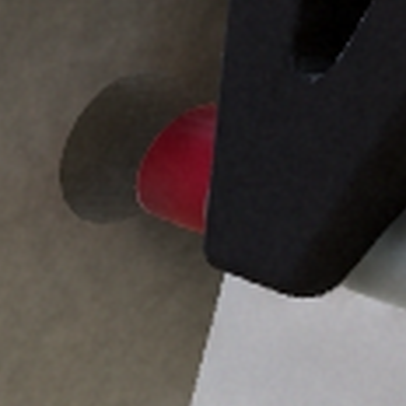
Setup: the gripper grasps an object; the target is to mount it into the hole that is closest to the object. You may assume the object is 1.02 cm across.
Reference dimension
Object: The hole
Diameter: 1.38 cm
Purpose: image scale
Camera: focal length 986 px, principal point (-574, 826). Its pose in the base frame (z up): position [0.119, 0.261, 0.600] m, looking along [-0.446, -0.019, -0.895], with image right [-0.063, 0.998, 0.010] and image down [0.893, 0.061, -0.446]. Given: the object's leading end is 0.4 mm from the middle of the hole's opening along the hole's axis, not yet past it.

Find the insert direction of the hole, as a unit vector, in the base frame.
[-0.86, -0.06, -0.51]

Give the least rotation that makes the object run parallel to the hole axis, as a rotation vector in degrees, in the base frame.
[0, -9, 1]

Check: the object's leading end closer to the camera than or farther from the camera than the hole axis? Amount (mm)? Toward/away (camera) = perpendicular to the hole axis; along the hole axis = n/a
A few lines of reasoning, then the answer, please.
Leading end at (180, 160), hole at (126, 149)
Gap along the axis ≈ 0.4 mm
Pushed straight in, it lands at (178, 160)
Its miss has a component of 56.0 px farther from the camera
Scale that way ≈ 9.3 px/mm
Offset = 56.0 / 9.3 = 6.0 mm
Answer: 6.0 mm farther

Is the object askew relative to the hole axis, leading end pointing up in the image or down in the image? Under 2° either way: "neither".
Up

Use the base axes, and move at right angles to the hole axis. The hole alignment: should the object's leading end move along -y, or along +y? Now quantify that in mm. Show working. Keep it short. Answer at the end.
Move down in the image ≈ -1.2 mm, along [0.51, 0.08, -0.86]
Move farther from the camera ≈ -6.0 mm, along [-0.09, 0.99, 0.04]
y: -1.2 × 0.08 + -6.0 × 0.99 = -6.0 mm
Answer: 6.0 mm -y
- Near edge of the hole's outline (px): (62, 152)
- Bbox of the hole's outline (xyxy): [59, 68, 195, 224]
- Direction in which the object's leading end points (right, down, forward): [0.01, -0.67, 0.75]
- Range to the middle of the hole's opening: 15.0 cm
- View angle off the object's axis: 33°
